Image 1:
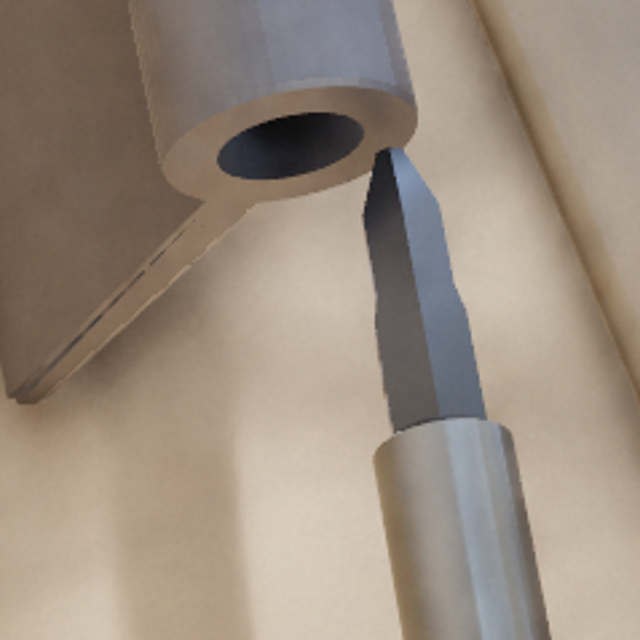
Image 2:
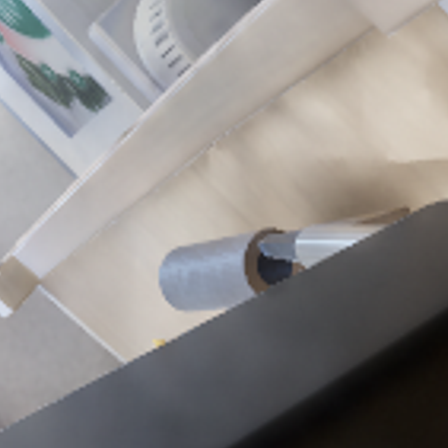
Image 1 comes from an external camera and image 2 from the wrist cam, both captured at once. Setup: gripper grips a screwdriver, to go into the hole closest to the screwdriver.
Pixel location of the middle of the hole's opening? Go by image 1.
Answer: (290, 146)

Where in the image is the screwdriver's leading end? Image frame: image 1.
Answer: (389, 154)

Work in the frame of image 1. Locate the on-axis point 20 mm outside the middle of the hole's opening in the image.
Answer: (350, 427)

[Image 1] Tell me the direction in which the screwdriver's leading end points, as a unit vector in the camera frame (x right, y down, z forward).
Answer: [-0.12, -0.89, 0.44]

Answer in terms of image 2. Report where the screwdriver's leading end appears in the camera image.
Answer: (261, 245)

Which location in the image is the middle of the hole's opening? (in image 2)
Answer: (275, 265)

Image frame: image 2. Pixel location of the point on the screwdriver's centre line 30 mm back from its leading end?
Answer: (334, 248)

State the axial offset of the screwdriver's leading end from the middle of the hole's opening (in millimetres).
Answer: 1.8 mm

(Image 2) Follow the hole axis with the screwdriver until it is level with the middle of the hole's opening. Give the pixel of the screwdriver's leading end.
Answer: (257, 246)

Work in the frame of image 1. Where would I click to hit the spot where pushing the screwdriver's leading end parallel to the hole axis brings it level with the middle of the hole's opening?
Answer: (383, 129)

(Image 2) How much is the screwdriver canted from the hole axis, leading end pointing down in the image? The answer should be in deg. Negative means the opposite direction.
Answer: -6

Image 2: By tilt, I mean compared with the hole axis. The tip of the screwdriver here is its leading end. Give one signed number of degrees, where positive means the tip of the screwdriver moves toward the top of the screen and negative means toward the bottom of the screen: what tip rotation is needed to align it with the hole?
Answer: -6

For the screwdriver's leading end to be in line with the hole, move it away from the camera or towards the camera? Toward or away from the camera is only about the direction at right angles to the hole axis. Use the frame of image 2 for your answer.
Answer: Away

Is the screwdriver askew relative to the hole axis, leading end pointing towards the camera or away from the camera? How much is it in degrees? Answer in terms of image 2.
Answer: Away, 3°

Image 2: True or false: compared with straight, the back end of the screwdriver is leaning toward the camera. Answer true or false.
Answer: true
